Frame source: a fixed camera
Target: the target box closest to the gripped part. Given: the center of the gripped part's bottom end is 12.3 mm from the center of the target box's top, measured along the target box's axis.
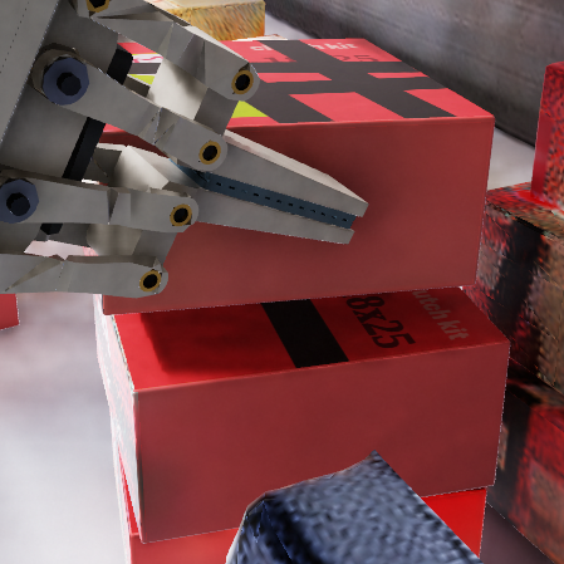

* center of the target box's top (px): (279, 281)
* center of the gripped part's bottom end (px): (251, 232)
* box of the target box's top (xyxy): [87, 202, 513, 392]
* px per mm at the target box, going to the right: 2.9
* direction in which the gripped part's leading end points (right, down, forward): [-0.04, 0.92, 0.39]
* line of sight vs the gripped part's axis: 68.9 degrees
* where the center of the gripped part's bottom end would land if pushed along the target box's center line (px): (251, 264)
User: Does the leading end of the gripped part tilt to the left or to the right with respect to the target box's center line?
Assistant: left
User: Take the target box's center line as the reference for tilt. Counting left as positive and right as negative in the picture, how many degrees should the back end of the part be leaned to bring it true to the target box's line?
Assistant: 1.8°
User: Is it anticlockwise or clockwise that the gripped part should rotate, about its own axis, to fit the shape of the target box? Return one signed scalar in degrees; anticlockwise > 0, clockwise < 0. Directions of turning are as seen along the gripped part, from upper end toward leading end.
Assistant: -0.6
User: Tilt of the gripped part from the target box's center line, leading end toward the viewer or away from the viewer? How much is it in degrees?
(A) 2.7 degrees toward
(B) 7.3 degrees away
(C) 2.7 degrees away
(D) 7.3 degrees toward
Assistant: A
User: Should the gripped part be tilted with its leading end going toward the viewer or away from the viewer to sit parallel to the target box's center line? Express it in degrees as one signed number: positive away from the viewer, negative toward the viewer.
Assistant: 2.7
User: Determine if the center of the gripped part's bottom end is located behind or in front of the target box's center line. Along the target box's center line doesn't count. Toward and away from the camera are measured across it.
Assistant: behind
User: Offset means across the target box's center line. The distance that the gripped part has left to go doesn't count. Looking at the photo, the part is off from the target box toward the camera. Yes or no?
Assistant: No
